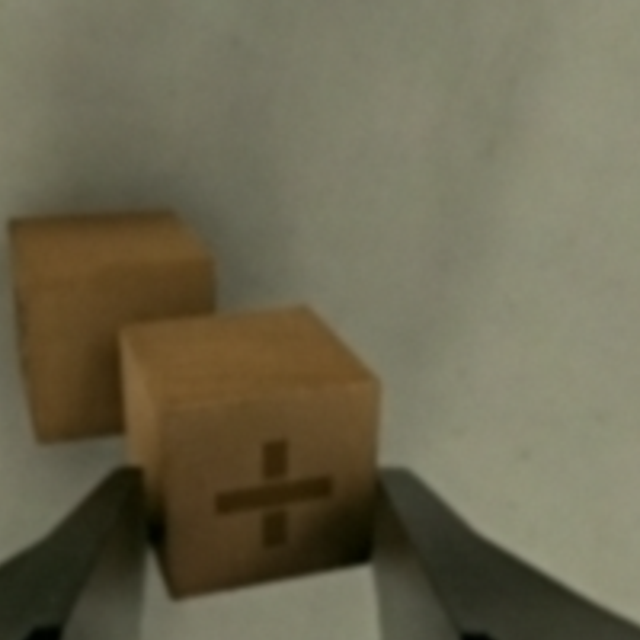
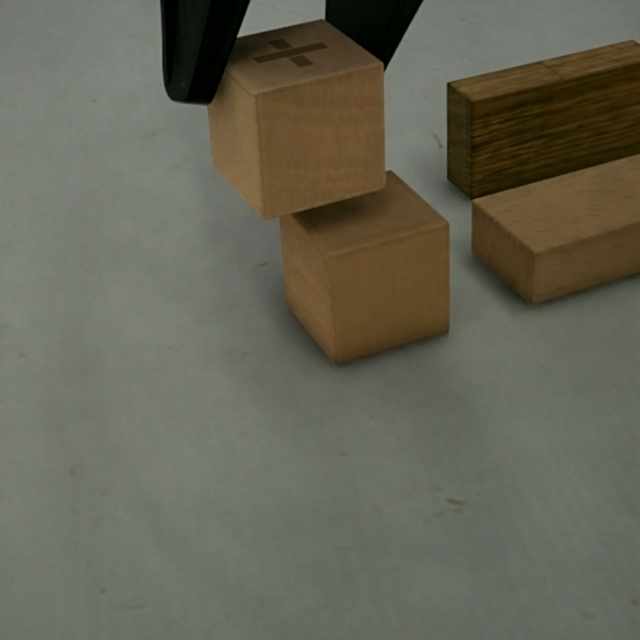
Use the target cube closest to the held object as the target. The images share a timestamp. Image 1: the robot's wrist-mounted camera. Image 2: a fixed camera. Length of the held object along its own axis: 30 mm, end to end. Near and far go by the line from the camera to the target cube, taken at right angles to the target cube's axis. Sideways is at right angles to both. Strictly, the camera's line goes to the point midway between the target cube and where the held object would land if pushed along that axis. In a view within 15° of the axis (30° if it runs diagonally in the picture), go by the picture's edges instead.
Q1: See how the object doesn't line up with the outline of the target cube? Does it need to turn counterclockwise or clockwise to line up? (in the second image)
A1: clockwise
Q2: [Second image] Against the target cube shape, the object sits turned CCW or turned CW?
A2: CCW
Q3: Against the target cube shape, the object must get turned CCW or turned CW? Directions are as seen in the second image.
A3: CW
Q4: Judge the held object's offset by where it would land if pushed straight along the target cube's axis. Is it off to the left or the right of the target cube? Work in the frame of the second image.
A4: left
